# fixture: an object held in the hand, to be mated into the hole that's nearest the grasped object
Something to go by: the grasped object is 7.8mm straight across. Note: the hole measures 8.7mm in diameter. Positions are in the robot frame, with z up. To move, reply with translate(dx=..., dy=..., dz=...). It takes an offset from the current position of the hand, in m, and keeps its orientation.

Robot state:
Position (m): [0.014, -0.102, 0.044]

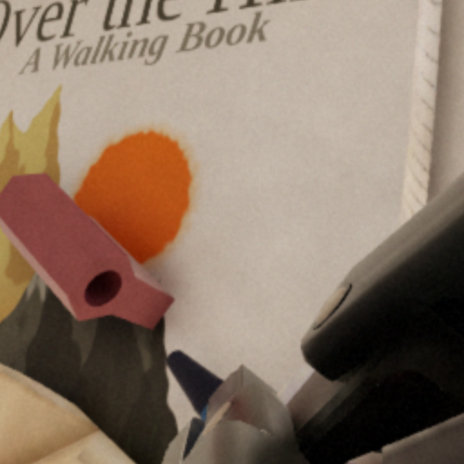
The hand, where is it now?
[0.014, -0.102, 0.044]
